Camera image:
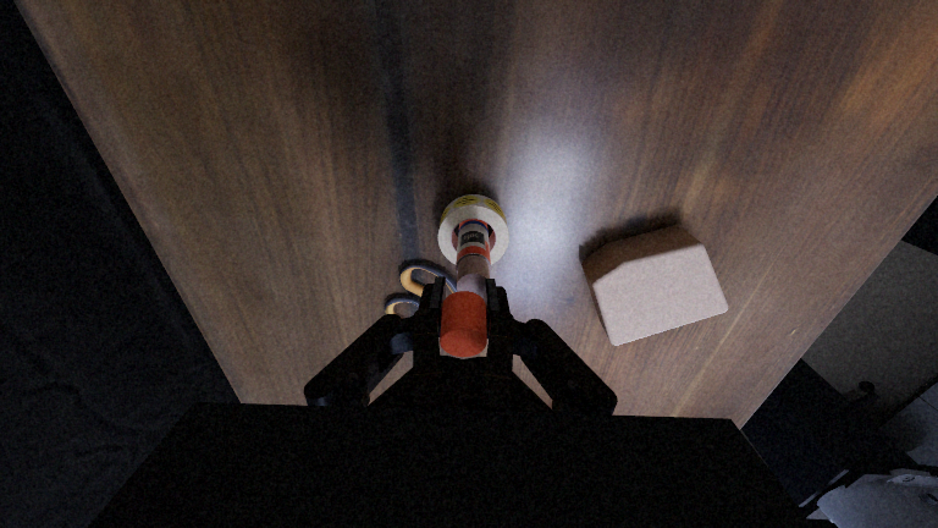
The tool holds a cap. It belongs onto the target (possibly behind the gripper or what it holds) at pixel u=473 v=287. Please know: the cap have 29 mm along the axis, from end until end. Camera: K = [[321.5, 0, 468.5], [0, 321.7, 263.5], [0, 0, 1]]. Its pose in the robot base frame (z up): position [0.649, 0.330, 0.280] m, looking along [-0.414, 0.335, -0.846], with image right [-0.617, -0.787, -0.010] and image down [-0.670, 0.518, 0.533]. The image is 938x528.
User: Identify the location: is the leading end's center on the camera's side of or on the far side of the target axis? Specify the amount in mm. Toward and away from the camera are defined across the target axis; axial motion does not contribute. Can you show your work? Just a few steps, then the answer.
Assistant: Leading end at [464, 306], target at [473, 287]
Gap along the axis ≈ 24.6 mm
Pushed straight on, it lands at [465, 283]
Its miss has a component of 3.8 px towards the camera
Scale that way ≈ 1.16 px/mm
Offset = 3.8 / 1.16 = 3.3 mm
Answer: camera's side, 3.3 mm

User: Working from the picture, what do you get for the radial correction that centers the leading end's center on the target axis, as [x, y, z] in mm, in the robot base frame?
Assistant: [-6.2, -2.5, 0.0]

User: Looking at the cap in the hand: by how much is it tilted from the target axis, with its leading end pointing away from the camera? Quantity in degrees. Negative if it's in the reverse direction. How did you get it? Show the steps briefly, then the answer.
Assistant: Leading end at [464, 306]
20 mm back along its center line: [463, 331]
If it were straight, that would be at [463, 328]
The difference has a component of 3.0 px away from the camera
At about 1.27 px/mm, that's 3.0 / 1.27 = 2.4 mm
Its tail end leans asin(2.4 / 20) = 7° that way, so its leading end points towards the camera
Answer: -7

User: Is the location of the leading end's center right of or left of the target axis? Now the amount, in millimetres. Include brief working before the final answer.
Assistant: Leading end at [464, 306], target at [473, 287]
Gap along the axis ≈ 24.6 mm
Pushed straight on, it lands at [465, 283]
Its miss has a component of 8.4 px left
Scale that way ≈ 1.43 px/mm
Offset = 8.4 / 1.43 = 5.9 mm
Answer: left, 5.9 mm

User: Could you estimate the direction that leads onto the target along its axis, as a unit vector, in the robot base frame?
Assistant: [0.00, 0.00, -1.00]
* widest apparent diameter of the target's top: 34 px
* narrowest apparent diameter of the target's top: 28 px
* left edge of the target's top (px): [456, 287]
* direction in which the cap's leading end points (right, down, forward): [0.01, -0.63, 0.78]
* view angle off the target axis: 36 deg
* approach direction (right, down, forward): [0.01, -0.53, 0.85]
